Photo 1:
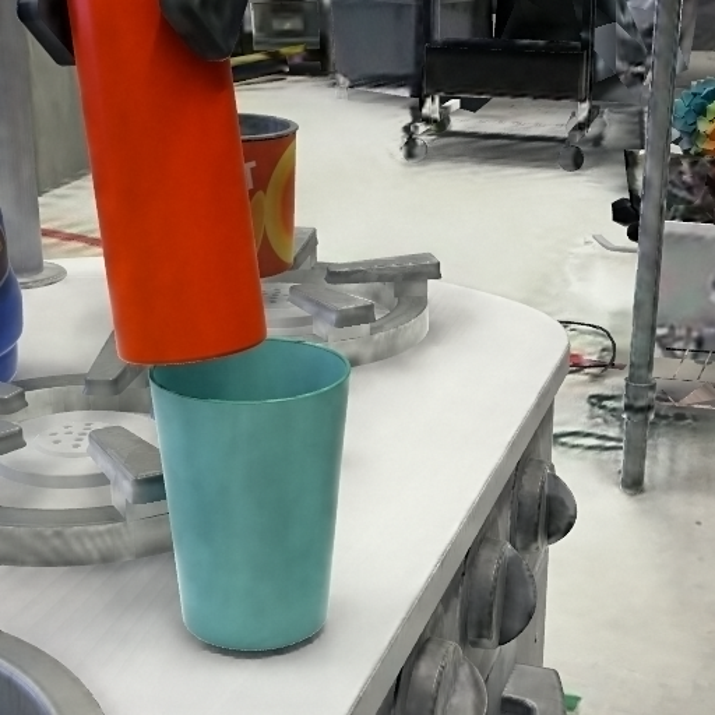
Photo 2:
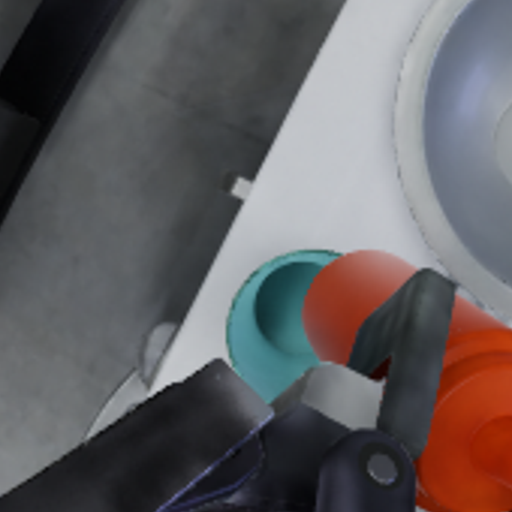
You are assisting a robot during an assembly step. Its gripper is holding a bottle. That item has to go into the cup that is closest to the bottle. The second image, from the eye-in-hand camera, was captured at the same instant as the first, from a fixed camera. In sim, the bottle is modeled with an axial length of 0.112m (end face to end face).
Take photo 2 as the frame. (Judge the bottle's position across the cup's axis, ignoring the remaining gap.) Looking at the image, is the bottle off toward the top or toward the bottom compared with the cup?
It's off toward the top of the image.

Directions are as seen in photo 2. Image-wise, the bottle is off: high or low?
High

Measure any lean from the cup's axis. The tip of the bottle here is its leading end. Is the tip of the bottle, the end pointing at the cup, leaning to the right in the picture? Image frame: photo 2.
No

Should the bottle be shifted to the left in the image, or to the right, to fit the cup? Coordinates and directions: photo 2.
It should be shifted to the left.

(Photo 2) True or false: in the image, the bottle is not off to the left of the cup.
True

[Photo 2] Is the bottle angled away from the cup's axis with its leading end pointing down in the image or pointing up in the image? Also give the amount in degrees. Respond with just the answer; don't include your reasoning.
7° up
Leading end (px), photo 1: (193,348)
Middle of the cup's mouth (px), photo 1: (250,367)
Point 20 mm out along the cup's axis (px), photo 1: (248,287)
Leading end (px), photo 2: (366,311)
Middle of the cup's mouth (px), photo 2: (313,334)
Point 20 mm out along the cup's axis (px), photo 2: (318,346)
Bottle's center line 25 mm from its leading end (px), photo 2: (389,336)
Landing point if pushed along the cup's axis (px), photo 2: (362,308)
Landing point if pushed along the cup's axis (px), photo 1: (194,380)

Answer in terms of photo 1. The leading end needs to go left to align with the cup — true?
No

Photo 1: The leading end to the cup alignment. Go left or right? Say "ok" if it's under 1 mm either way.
Right
